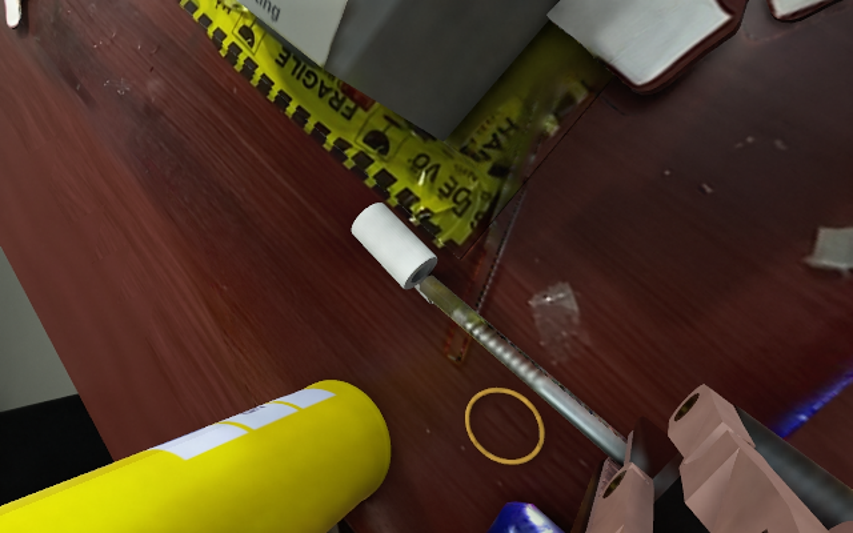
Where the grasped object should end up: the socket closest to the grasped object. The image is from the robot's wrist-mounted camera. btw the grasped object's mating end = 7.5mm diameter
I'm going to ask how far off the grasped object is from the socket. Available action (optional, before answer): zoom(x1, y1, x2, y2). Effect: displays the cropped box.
zoom(360, 210, 500, 350)
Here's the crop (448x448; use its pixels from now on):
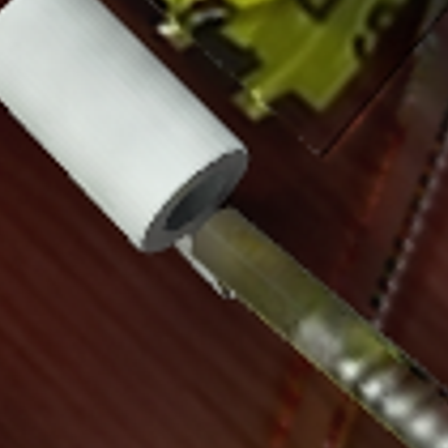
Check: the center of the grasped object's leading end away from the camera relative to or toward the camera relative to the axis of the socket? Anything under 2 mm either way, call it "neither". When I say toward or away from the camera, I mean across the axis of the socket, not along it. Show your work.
Leading end at (212, 232), socket at (195, 201)
Gap along the axis ≈ 4.0 mm
Pushed straight in, it lands at (189, 208)
Its miss has a component of 0.7 px away from the camera
Scale that way ≈ 2.5 px/mm
Offset = 0.7 / 2.5 = 0.3 mm
So: neither
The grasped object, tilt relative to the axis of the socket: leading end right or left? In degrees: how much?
Left, 5 degrees
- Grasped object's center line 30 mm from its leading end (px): (410, 400)
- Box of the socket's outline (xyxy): [164, 171, 226, 232]
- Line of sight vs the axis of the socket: 73 degrees
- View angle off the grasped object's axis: 68 degrees
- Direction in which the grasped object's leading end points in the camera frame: [-0.71, -0.59, 0.39]
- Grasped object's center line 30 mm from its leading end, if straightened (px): (395, 423)
